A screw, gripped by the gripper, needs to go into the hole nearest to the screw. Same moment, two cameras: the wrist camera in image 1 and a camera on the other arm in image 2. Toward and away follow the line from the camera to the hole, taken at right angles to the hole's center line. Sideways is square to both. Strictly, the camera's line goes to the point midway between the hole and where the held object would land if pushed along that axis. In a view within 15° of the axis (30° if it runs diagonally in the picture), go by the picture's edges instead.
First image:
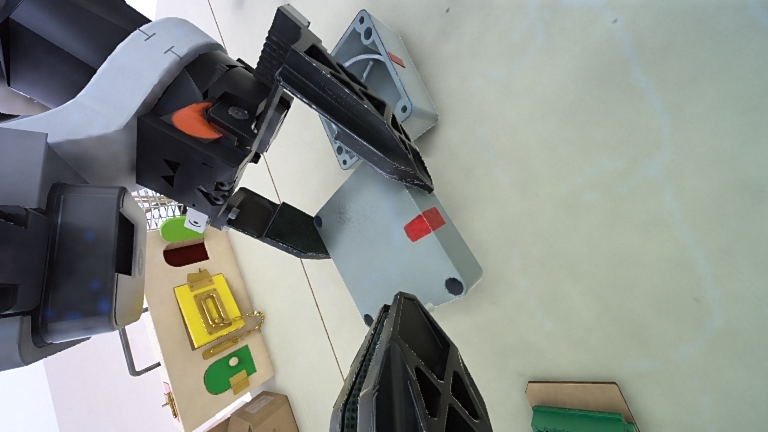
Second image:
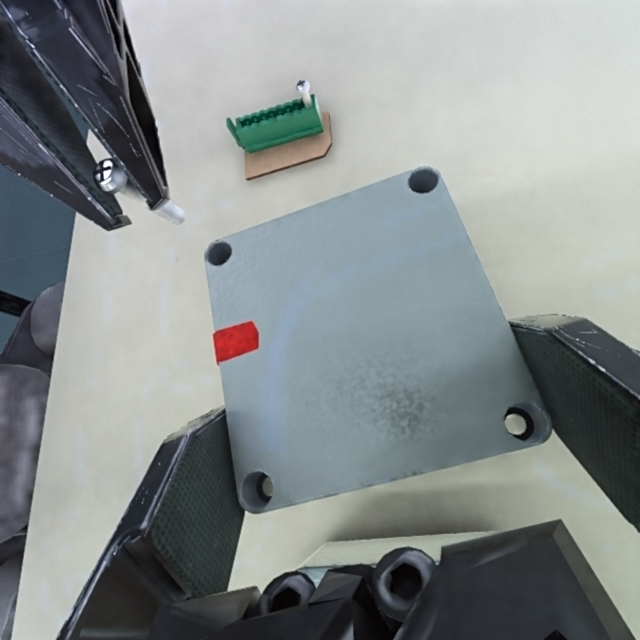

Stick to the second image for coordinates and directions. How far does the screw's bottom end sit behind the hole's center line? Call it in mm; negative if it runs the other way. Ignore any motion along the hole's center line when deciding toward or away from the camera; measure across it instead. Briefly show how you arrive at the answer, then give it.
The second image: leading end at (180,217), hole at (219,253)
The first image: leading end at (430,307), hole at (453,286)
Let g be the gap along the axis, d the offset away from the second image's camera, and s the offset downward in the second image
s ≈ 0.0 mm
In the second image it looks 12.8 mm out along the axis: 0.64 g + 0.77 d = 12.8
In the first image it looks -0.5 mm across the axis (down is positive): 0.97 d - 0.25 s = -0.5
Solving: g = 20.6 mm, d = -0.5 mm
Answer: -0.5
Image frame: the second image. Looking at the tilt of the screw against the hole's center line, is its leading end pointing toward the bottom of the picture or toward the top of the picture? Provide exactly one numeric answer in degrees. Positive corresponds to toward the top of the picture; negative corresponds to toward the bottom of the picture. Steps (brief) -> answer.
Leading end at (180,217)
20 mm back along its center line: (117,180)
If it were straight, that would be at (122,165)
The difference has a component of 13.9 px toward the bottom of the picture
At about 4.88 px/mm, that's 13.9 / 4.88 = 2.8 mm
Its back end leans asin(2.8 / 20) = 8° that way, so its leading end points toward the top of the picture
Answer: +8
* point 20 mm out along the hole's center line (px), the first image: (432,307)
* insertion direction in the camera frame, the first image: [0.62, -0.16, 0.77]
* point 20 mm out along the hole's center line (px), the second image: (180,218)
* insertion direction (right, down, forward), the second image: [0.25, 0.29, 0.92]
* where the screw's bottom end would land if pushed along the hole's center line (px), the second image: (220,254)
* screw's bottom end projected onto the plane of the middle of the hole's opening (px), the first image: (452,285)
